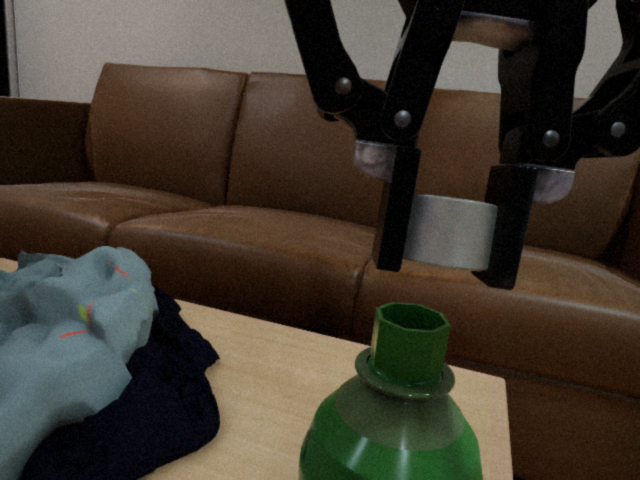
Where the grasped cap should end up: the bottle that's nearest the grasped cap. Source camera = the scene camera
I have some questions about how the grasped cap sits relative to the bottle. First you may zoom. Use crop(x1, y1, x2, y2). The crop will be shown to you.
crop(330, 160, 570, 400)
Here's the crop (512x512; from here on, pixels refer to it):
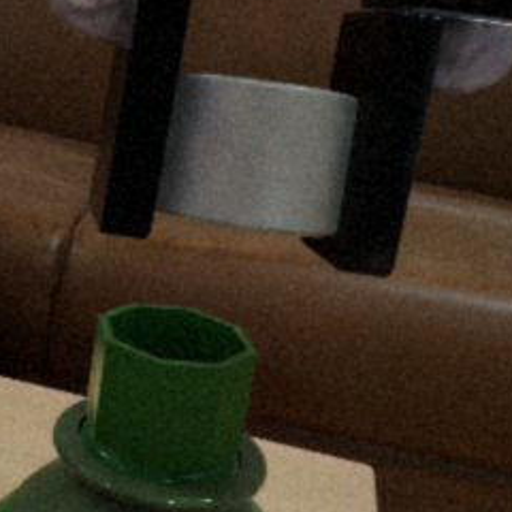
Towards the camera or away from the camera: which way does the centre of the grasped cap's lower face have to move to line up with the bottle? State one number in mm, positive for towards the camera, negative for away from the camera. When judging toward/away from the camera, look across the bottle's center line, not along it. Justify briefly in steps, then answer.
Lower end at [232, 219], bottle at [175, 333]
Gap along the axis ≈ 18.7 mm
Pushed straight on, it lands at [214, 332]
Its miss has a component of 7.6 px away from the camera
Scale that way ≈ 2.4 px/mm
Offset = 7.6 / 2.4 = 3.2 mm
So: 3.2
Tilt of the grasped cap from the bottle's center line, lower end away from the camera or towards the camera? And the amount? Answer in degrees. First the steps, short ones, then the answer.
If it were straight, the grasped cap would be seen about 75° from end-on
It's seen about 85° from end-on
Its top leans 85 - 75 = 10° away from the camera, so its lower end points towards the camera
So: Towards, 10 degrees
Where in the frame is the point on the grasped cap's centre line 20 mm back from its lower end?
[254, 88]
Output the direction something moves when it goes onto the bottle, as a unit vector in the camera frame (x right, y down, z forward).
[-0.09, 0.96, 0.25]
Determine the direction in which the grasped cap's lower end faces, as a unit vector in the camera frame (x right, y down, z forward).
[-0.14, 0.99, 0.07]
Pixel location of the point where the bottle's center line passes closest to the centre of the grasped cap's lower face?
[193, 218]
